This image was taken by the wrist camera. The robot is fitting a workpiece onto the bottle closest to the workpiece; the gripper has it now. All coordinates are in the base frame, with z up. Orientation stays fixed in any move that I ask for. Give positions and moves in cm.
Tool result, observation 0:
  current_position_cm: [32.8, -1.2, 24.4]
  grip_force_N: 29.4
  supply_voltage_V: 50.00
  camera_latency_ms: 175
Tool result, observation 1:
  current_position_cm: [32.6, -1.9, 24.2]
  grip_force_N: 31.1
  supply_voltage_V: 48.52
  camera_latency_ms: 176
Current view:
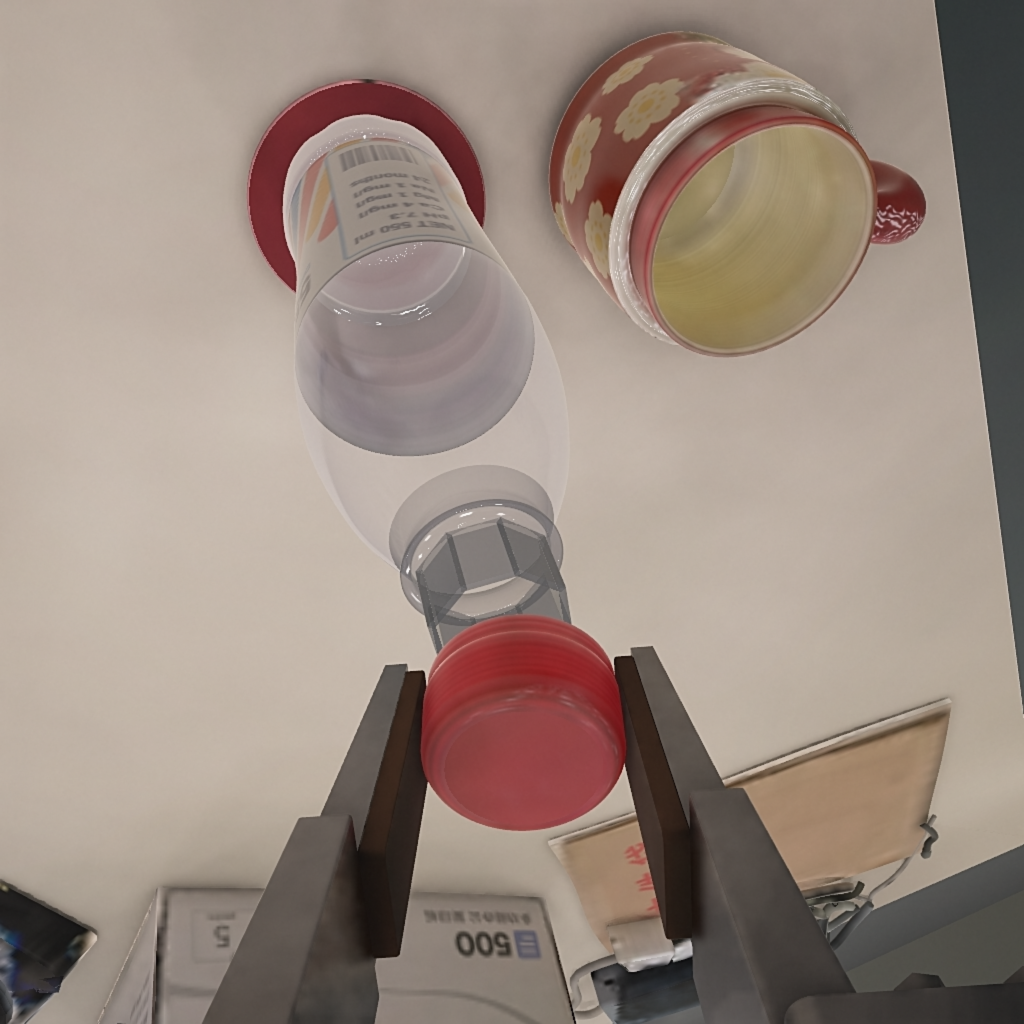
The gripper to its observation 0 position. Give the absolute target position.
[32.8, -1.2, 24.4]
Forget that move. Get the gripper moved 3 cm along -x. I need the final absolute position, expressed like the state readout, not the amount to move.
[29.6, -1.9, 24.2]
